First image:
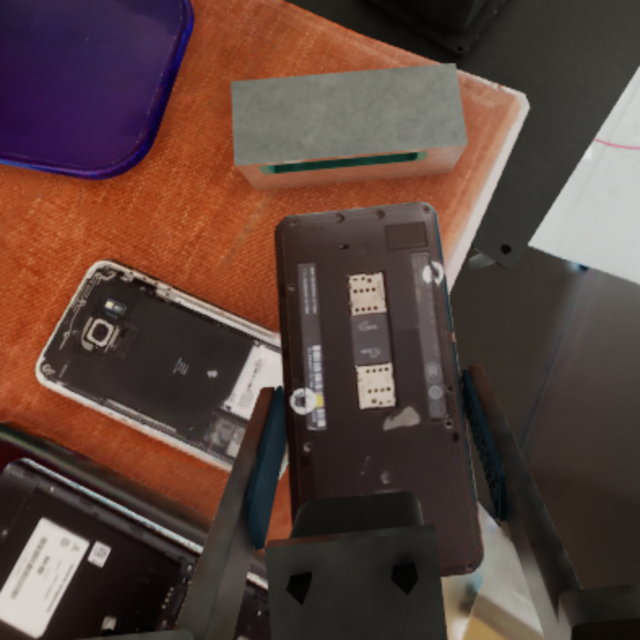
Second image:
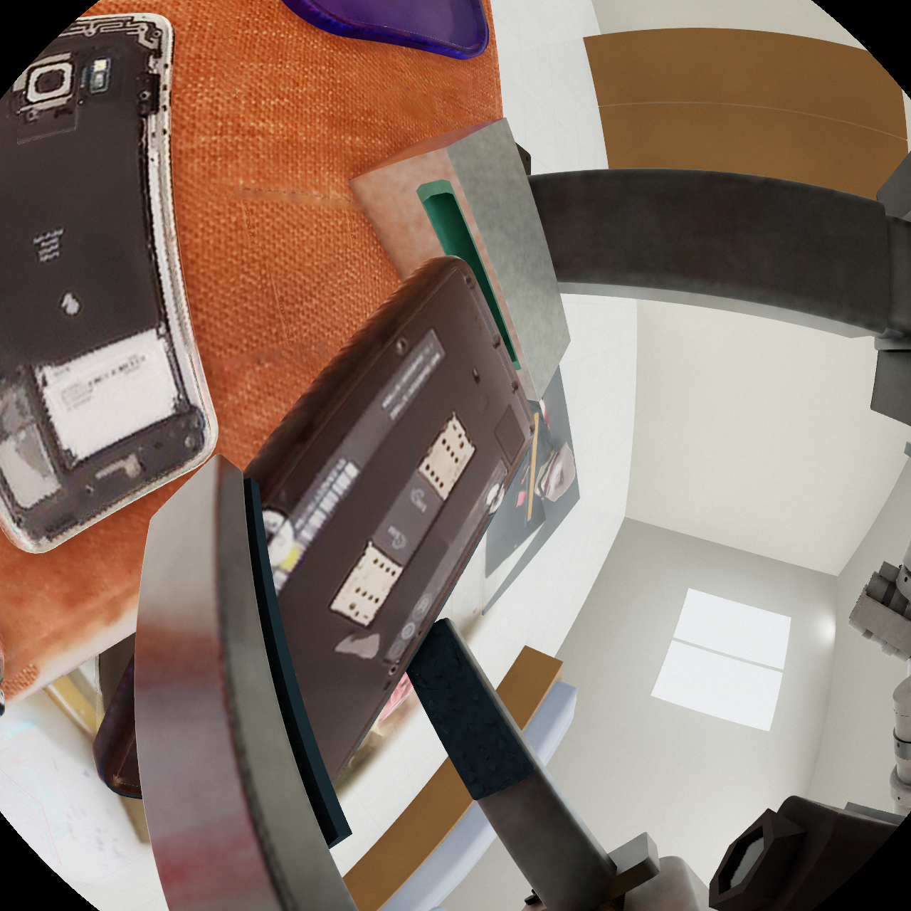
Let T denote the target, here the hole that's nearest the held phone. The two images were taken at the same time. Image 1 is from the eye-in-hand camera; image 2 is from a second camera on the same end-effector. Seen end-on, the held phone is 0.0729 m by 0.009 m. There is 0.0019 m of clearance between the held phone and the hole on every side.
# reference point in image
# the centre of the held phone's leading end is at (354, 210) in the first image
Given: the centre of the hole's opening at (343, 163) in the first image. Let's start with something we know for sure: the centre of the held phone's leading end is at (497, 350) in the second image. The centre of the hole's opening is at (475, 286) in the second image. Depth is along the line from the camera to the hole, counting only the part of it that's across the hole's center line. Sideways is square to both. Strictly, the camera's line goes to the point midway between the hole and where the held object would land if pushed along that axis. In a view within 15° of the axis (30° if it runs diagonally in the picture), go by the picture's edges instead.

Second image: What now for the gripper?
Twist the held phone 2 degrees clockwise, as seen from its back end. Shift the held phone 19 mm to the left and 15 mm away from the viewer. Then slide it straight in.
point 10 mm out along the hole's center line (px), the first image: (345, 181)
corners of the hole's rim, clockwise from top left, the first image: (266, 165), (419, 152), (416, 160), (271, 173)
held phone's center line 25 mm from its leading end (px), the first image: (360, 265)
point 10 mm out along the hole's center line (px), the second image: (462, 301)
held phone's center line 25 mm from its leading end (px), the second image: (456, 412)
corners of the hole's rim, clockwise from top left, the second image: (421, 197), (451, 191), (517, 362), (491, 359)
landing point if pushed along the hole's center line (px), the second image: (535, 293)
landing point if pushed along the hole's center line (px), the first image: (348, 146)

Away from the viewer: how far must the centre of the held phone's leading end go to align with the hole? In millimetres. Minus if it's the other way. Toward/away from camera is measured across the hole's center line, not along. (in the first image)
24

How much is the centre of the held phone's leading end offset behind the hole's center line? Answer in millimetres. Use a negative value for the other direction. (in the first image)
-24
